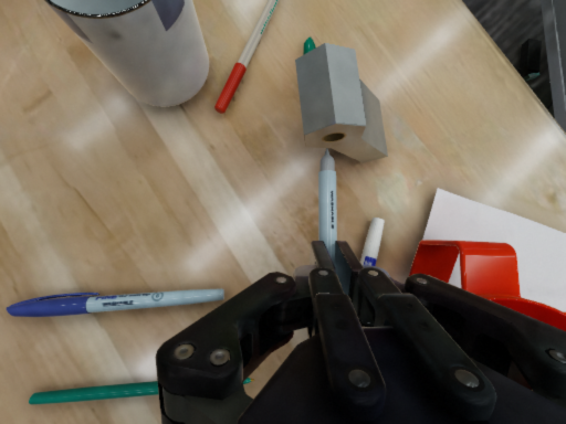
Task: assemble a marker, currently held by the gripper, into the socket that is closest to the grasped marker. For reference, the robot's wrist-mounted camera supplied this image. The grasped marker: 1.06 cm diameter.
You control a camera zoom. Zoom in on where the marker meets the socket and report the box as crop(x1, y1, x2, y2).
crop(270, 100, 390, 220)
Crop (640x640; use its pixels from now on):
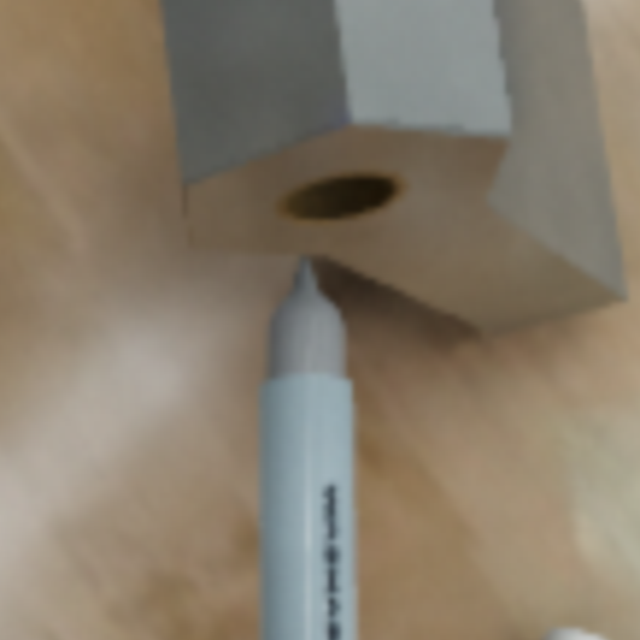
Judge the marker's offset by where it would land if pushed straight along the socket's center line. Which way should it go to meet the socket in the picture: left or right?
Right
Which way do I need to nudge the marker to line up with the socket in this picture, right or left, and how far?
Right, 4.8 mm
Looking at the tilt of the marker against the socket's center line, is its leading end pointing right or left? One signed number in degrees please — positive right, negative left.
7
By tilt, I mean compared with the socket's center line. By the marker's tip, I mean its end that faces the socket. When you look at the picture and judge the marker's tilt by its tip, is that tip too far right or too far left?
The tip is too far right.
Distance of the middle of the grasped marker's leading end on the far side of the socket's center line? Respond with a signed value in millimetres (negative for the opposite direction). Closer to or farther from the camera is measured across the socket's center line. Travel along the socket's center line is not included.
6.0
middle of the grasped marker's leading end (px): (304, 258)
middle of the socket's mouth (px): (340, 198)
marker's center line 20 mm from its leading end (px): (305, 432)
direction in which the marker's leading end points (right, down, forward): [0.01, -0.99, 0.12]
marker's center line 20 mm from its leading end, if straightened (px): (325, 431)
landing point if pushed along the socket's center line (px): (299, 224)
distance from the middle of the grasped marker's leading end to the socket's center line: 7.7 mm
